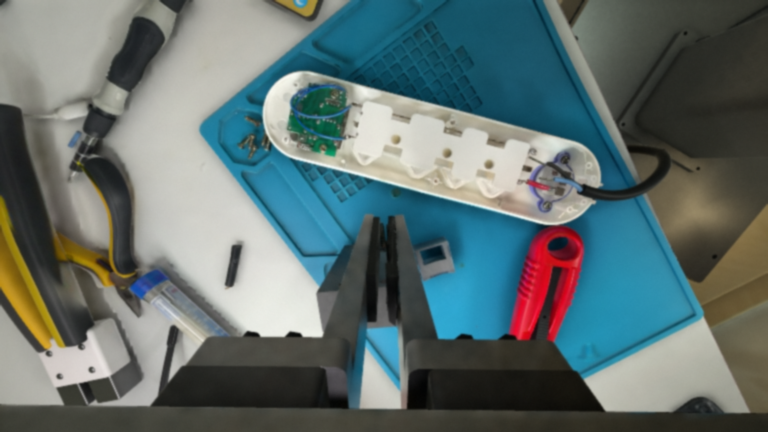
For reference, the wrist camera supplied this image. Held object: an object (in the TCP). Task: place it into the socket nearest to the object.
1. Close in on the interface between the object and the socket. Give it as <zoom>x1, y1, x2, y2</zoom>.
<zoom>330, 210, 430, 310</zoom>
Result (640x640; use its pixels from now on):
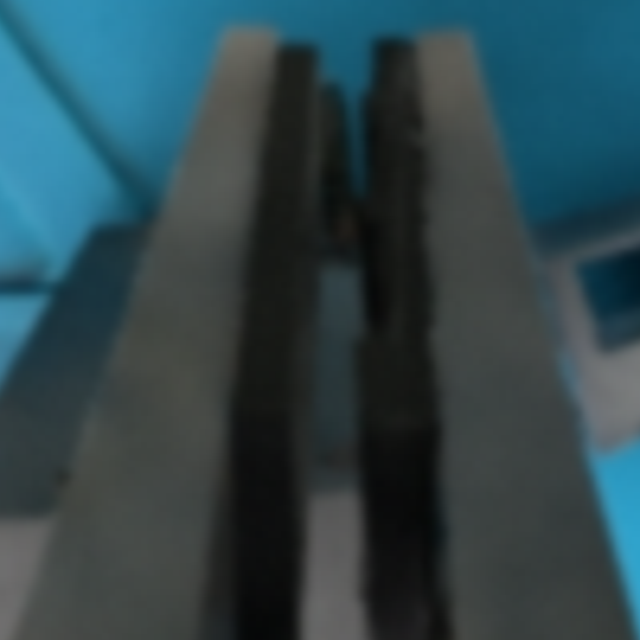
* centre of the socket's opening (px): [363, 454]
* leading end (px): [348, 266]
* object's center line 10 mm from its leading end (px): [333, 136]
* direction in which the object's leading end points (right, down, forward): [0.11, 0.98, 0.19]
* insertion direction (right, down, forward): [0.11, 0.98, 0.19]
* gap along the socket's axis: 16 mm
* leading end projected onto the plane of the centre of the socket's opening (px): [370, 464]
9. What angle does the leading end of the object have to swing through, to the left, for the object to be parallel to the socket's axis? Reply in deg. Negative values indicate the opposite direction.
-0.2
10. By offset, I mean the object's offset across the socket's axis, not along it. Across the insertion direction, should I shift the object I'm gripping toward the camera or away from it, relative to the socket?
I should shift it away from the camera.
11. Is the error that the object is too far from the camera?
No
